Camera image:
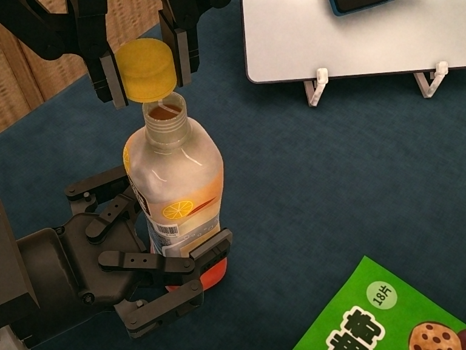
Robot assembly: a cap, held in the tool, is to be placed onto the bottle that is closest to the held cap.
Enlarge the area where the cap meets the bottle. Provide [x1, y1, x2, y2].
[70, 40, 200, 170]
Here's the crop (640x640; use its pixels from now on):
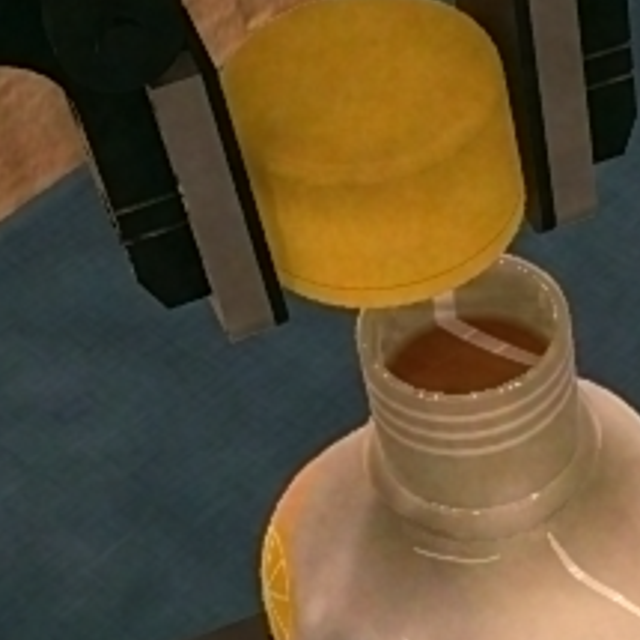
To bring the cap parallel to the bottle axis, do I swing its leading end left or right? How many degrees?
2 deg left
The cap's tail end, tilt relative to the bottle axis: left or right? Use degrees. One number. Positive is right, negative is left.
-2
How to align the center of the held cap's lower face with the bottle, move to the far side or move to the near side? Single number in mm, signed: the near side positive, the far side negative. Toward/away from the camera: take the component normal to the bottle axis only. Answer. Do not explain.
-5.8
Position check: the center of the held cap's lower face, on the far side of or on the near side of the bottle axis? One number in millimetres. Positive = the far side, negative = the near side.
-5.8
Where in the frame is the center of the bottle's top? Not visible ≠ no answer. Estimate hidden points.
(462, 324)
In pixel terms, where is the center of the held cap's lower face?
(386, 210)
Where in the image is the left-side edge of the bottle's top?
(355, 339)
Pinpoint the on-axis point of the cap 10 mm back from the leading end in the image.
(371, 140)
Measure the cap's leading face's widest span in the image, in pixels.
280
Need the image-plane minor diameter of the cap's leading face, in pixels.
189
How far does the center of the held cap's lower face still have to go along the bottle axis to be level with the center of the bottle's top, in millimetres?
25.2 mm
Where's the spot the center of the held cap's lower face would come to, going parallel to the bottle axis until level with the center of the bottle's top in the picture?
(414, 366)
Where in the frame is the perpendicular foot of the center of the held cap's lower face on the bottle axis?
(438, 166)
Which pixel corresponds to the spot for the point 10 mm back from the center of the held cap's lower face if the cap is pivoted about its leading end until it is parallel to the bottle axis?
(374, 141)
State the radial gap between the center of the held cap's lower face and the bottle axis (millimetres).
8.7
